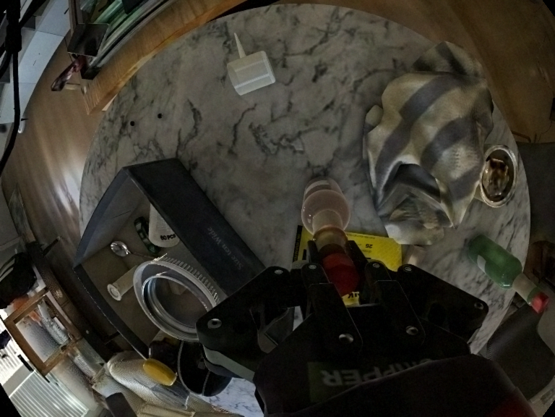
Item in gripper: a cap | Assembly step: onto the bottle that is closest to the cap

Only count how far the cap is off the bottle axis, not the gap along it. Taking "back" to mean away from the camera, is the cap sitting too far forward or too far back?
too far back

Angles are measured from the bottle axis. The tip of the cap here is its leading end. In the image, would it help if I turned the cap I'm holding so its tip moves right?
Yes

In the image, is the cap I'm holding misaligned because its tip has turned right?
No

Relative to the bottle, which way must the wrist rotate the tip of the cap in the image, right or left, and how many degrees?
Right, 7 degrees

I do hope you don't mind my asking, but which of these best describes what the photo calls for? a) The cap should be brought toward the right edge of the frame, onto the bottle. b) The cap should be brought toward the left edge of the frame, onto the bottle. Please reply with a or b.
b

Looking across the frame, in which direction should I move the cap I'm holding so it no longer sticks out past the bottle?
To the left.

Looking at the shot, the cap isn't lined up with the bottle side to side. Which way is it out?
Right
